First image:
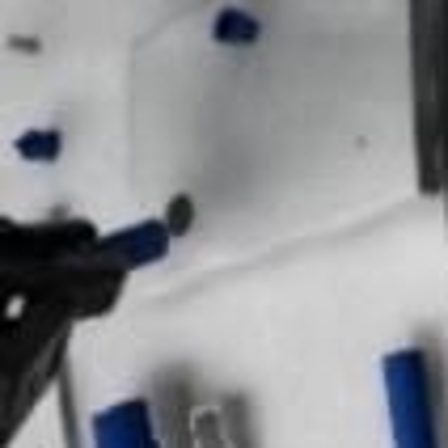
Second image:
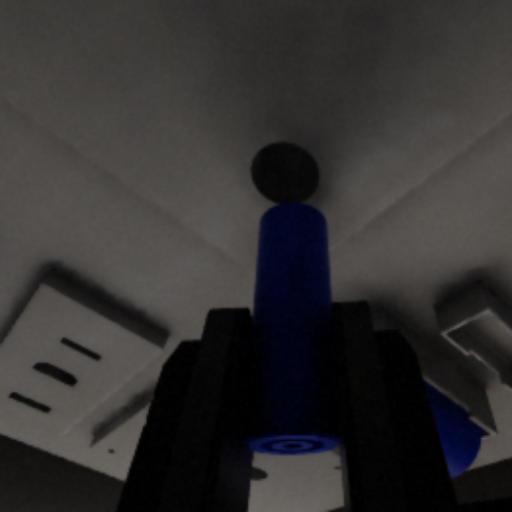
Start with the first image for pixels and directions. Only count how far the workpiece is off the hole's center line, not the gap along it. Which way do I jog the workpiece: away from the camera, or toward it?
toward

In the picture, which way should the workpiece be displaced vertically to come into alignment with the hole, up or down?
Up

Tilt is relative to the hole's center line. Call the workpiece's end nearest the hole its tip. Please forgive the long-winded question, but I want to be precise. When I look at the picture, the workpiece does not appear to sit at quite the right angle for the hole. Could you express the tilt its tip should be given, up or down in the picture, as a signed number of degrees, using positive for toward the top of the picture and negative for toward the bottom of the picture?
-15°

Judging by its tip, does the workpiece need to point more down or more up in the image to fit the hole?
down
